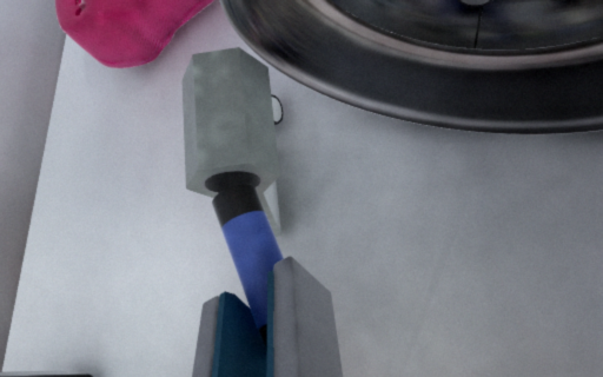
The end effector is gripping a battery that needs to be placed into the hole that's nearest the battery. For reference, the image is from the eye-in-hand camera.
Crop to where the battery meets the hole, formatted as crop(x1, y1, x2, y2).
crop(130, 80, 340, 290)
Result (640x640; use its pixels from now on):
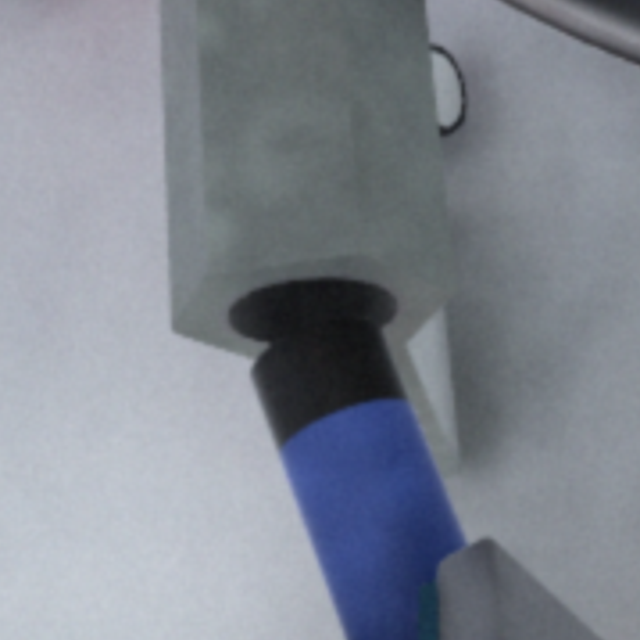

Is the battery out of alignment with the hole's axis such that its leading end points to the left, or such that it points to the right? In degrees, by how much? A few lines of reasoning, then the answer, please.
Leading end at (310, 338)
20 mm back along its center line: (379, 517)
If it were straight, that would be at (324, 530)
The difference has a component of 56.1 px to the right
At about 10.39 px/mm, that's 56.1 / 10.39 = 5.4 mm
Its rear end leans asin(5.4 / 20) = 16° that way, so its leading end points to the left
Answer: Left, 16°

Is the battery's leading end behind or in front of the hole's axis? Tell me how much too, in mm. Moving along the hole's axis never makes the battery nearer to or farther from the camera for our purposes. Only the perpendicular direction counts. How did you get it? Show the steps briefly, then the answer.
Leading end at (310, 338), hole at (313, 313)
Gap along the axis ≈ 3.8 mm
Pushed straight in, it lands at (307, 303)
Its miss has a component of 10.7 px toward the viewer
Scale that way ≈ 3.85 px/mm
Offset = 10.7 / 3.85 = 2.8 mm
Answer: In front, 2.8 mm

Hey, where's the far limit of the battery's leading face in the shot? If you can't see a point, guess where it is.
(312, 363)

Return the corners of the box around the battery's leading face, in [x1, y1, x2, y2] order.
[246, 304, 372, 370]

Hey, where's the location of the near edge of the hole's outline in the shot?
(311, 278)

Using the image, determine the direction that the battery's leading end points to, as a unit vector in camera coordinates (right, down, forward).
[-0.38, -0.86, 0.33]

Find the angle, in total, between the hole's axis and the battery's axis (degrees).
16°
